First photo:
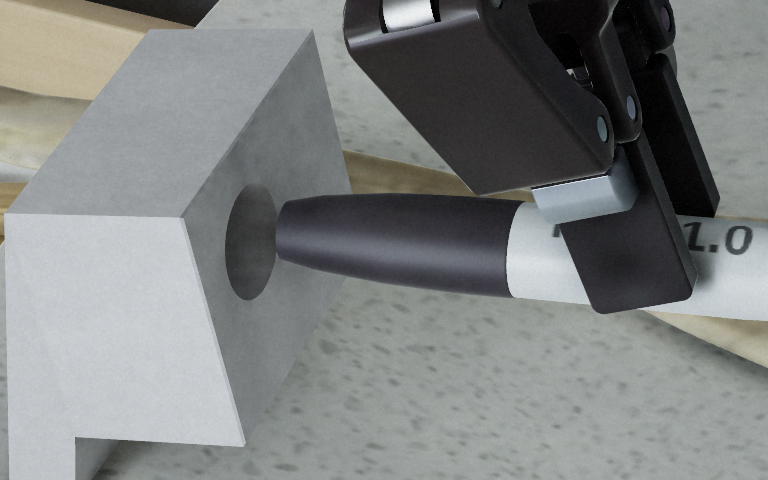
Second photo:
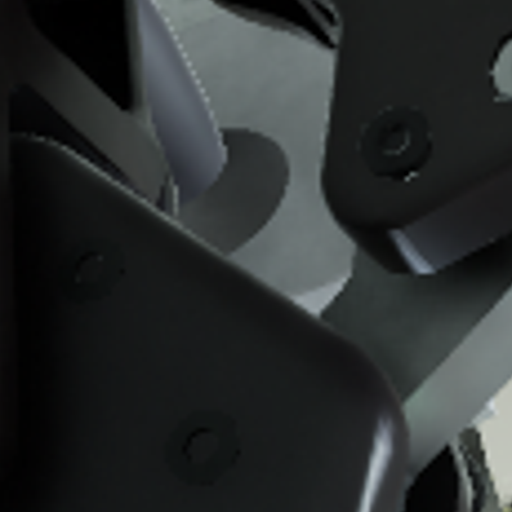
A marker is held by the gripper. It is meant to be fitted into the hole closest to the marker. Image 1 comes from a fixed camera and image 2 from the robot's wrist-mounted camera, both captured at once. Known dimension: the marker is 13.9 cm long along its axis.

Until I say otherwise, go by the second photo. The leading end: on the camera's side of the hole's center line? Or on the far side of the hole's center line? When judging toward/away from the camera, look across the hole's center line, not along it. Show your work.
The second photo: leading end at (181, 176), hole at (197, 199)
The first photo: leading end at (284, 230), hole at (251, 241)
Let g be the gap along the axis, d the offset away from the second photo's camera, and s the offset to the right in the second photo
s ≈ 0.1 mm
In the second photo it looks 3.8 mm out along the axis: 0.73 g + 0.69 d = 3.8
In the first photo it looks -2.5 mm across the axis (down is positive): 0.6 d + 0.8 s = -2.5
Solving: g = 9.3 mm, d = -4.3 mm
Answer: Camera's side
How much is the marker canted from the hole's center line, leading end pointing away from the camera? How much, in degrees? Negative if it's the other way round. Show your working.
If it were straight, the marker would be seen about 47° from end-on
It's seen about 54° from end-on
Its back end leans 54 - 47 = 7° away from the camera, so its leading end points towards the camera
Answer: -7
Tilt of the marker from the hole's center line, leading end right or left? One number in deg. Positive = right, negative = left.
+2
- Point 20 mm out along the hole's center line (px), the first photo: (337, 243)
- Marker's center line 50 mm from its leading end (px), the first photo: (512, 248)
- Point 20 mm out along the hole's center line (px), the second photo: (133, 109)
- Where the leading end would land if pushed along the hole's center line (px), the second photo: (209, 217)
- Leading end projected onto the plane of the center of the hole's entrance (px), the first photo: (245, 229)
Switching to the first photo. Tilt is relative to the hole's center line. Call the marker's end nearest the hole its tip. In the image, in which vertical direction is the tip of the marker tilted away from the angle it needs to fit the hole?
Up
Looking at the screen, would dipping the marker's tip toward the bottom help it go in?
Yes
